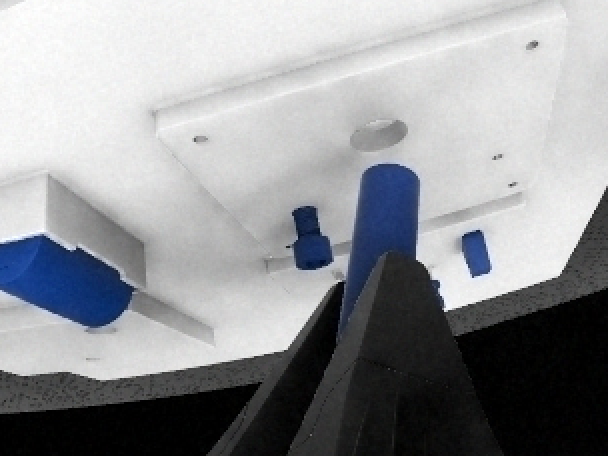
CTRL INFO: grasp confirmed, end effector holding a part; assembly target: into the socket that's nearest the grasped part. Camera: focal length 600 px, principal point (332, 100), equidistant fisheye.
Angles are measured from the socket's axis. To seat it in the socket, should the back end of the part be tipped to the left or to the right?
right
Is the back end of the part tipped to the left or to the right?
left
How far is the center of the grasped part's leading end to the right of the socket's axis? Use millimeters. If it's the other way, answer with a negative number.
-0.3
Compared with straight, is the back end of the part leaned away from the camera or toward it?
Toward the camera
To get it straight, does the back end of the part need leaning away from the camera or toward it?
Away from the camera
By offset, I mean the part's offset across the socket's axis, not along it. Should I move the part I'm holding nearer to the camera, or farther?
I should move it farther.
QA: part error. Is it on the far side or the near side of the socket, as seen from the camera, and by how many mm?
Near side, 6.1 mm
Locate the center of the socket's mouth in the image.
(379, 136)
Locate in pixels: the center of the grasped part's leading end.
(390, 182)
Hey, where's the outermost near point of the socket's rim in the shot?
(374, 121)
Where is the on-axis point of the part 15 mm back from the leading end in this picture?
(385, 227)
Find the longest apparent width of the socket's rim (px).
60
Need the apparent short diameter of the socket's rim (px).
29
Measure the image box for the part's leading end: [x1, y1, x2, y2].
[360, 161, 420, 200]
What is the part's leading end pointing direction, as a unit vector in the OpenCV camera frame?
[0.14, -0.67, 0.73]
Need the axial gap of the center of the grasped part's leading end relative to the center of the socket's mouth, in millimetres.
17.7
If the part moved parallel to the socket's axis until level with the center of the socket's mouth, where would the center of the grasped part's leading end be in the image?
(375, 126)
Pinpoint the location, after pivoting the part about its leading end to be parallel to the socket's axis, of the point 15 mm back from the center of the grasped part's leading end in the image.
(404, 233)
